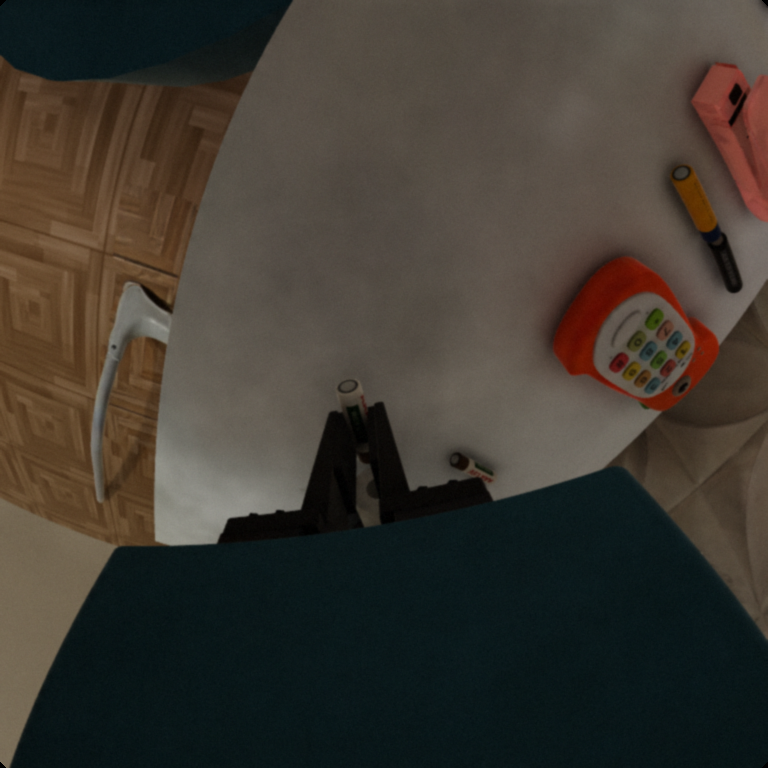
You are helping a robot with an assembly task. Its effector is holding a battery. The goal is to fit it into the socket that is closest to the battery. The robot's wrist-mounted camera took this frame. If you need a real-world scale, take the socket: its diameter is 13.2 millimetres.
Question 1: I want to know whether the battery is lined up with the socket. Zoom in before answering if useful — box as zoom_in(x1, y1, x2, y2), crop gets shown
zoom_in(340, 410, 460, 530)
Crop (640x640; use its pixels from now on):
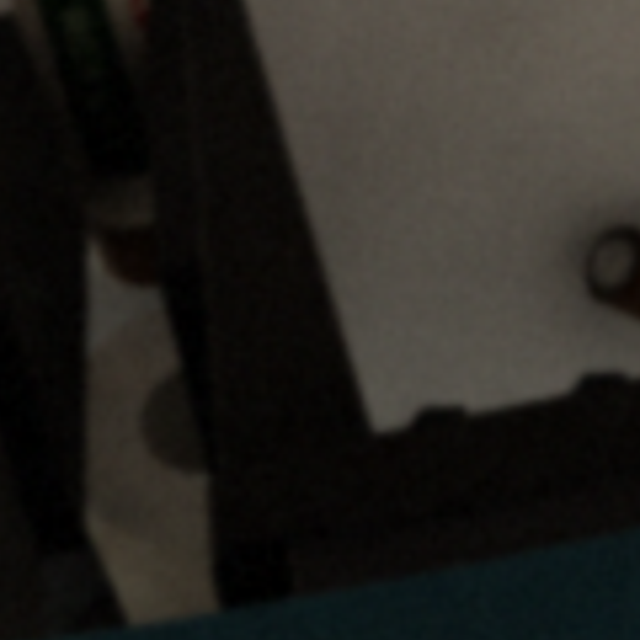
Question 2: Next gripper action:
It's lined up and straight, so guide it straight in.
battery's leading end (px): (157, 254)
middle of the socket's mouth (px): (205, 416)
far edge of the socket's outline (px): (189, 364)
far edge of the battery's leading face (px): (145, 215)
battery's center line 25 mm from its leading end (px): (97, 58)
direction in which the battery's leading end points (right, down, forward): [0.16, 0.76, 0.63]
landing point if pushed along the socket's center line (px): (207, 415)
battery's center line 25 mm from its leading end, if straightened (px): (99, 62)
